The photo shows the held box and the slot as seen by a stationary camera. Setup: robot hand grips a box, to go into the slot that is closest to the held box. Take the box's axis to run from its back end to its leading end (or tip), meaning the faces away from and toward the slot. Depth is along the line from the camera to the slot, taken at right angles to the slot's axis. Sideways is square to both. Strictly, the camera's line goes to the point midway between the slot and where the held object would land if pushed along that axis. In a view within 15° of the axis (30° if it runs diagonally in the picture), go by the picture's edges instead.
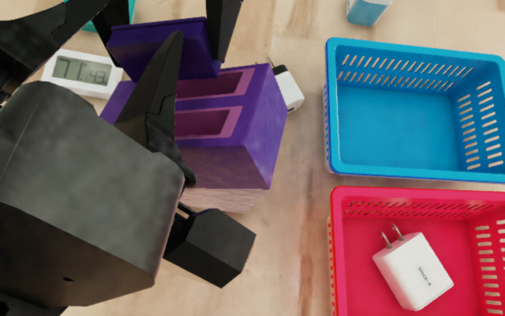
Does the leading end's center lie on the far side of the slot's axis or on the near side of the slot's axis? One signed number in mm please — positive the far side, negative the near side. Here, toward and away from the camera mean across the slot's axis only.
5.5
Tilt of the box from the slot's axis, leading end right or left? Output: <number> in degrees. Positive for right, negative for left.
-1
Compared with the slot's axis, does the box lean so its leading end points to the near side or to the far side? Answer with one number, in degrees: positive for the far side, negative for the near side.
9
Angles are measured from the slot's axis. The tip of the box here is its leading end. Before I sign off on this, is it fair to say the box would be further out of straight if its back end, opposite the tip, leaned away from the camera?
No
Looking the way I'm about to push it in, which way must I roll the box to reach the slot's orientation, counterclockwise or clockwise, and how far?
Clockwise, 2°.
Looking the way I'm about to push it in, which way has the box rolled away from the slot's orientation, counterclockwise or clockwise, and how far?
Counterclockwise, 2°.
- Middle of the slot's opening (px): (195, 86)
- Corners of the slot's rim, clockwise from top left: (159, 81), (243, 71), (236, 92), (149, 101)
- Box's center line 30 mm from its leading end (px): (154, 34)
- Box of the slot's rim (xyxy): [149, 71, 243, 101]
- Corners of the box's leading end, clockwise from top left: (140, 66), (225, 60), (220, 79), (133, 84)
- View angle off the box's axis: 50 degrees
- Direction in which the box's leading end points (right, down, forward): [0.26, 0.50, 0.83]
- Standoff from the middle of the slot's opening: 10.8 mm
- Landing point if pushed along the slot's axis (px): (186, 85)
